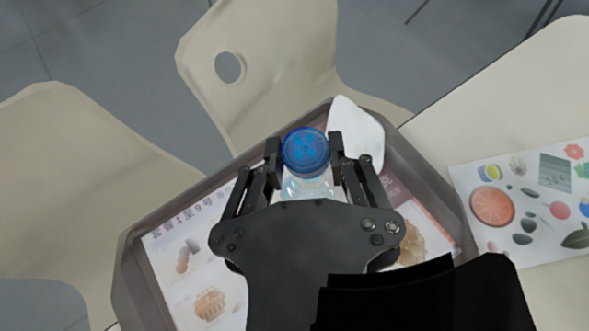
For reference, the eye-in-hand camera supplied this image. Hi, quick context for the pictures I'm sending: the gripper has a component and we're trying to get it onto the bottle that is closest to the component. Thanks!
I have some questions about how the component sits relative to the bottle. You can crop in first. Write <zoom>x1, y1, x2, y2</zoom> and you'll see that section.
<zoom>250, 110, 350, 210</zoom>
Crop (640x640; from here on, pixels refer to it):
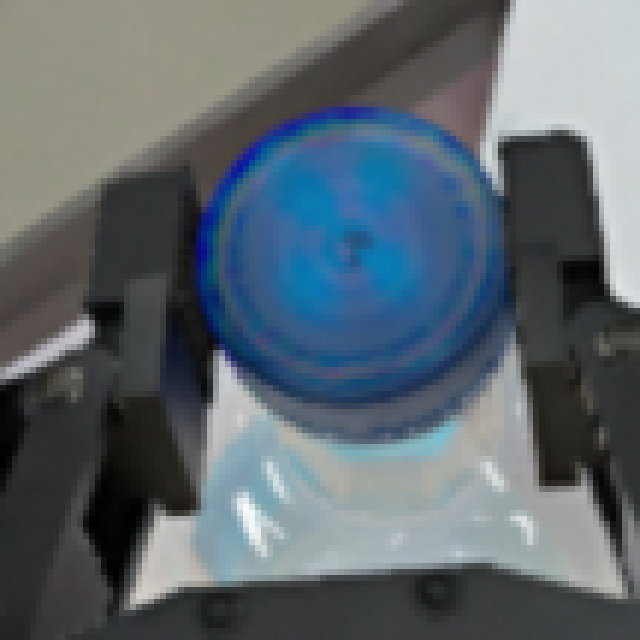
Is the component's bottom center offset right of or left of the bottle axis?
left
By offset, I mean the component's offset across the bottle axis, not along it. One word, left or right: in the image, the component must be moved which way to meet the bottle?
right
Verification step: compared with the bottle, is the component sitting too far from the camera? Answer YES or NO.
YES
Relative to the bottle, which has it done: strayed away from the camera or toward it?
away
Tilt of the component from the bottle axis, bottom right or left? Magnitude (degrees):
right, 5°
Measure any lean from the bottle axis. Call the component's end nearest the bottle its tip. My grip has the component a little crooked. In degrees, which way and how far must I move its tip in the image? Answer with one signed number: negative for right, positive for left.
5°
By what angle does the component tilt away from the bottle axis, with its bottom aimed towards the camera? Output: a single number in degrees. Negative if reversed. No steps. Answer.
-3
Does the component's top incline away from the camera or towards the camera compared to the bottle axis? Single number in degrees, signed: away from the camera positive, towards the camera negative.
-3
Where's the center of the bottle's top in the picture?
(385, 364)
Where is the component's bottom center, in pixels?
(368, 302)
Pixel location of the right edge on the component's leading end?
(519, 287)
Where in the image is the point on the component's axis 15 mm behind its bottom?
(351, 253)
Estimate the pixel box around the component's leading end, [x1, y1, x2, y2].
[222, 163, 519, 447]
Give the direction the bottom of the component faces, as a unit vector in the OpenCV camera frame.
[0.16, 0.29, 0.95]
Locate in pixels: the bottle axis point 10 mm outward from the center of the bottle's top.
(383, 332)
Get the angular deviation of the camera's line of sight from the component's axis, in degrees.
19°
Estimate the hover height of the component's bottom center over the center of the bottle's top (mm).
9 mm
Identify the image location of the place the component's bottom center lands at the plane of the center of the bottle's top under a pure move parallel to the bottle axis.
(371, 333)
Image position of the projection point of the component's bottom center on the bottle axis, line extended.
(383, 334)
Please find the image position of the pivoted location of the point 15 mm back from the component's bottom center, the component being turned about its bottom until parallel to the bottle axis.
(364, 245)
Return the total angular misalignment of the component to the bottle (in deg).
6°
